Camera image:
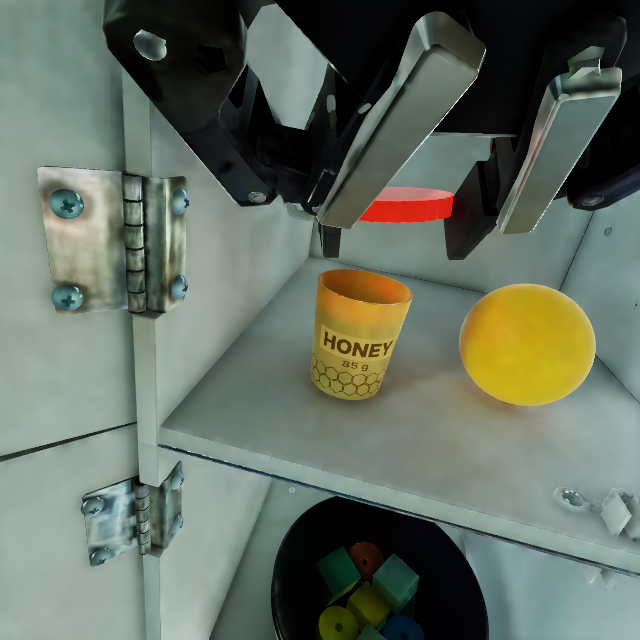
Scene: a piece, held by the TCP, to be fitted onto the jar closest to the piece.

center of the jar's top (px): (365, 285)
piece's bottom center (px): (390, 212)
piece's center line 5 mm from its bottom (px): (391, 199)
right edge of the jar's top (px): (413, 295)
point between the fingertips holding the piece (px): (389, 239)
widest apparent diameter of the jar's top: 97 px
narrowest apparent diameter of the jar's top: 31 px
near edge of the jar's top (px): (360, 302)
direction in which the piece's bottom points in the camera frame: [0.01, 0.91, 0.41]
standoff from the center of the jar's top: 35.3 mm
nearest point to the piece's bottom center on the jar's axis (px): (381, 209)
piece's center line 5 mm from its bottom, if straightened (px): (393, 200)
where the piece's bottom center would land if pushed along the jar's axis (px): (372, 289)
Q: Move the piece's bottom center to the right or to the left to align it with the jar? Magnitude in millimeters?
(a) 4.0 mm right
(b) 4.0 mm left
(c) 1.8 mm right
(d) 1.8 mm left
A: b
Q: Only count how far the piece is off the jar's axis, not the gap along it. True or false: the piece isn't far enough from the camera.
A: True
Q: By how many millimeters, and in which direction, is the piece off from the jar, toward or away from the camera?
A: 3.7 mm toward the camera
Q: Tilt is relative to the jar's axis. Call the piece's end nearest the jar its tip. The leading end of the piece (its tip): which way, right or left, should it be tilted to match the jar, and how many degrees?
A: Left, 9°
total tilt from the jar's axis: 9°
